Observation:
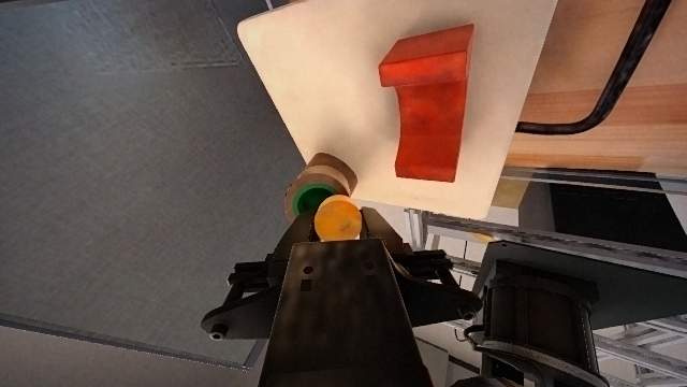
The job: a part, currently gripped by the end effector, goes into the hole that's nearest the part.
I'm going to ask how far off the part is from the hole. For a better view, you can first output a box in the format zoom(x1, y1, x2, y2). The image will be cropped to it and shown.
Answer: zoom(300, 150, 430, 280)
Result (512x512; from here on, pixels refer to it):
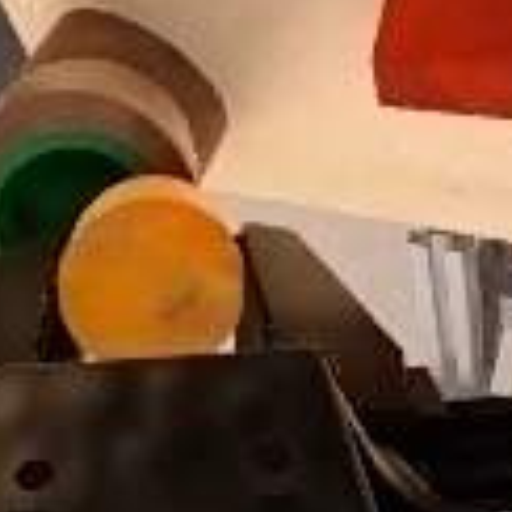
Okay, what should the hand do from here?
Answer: Swing the part's tail end 10 degrees to the far side, pivoting on its leading end. Shift the part 14.6 mm left and 0.7 mm to the near side. Then push it straight in.
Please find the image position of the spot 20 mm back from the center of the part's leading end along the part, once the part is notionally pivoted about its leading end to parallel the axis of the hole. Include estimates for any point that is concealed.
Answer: (149, 303)
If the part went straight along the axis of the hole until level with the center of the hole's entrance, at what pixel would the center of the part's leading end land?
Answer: (151, 238)
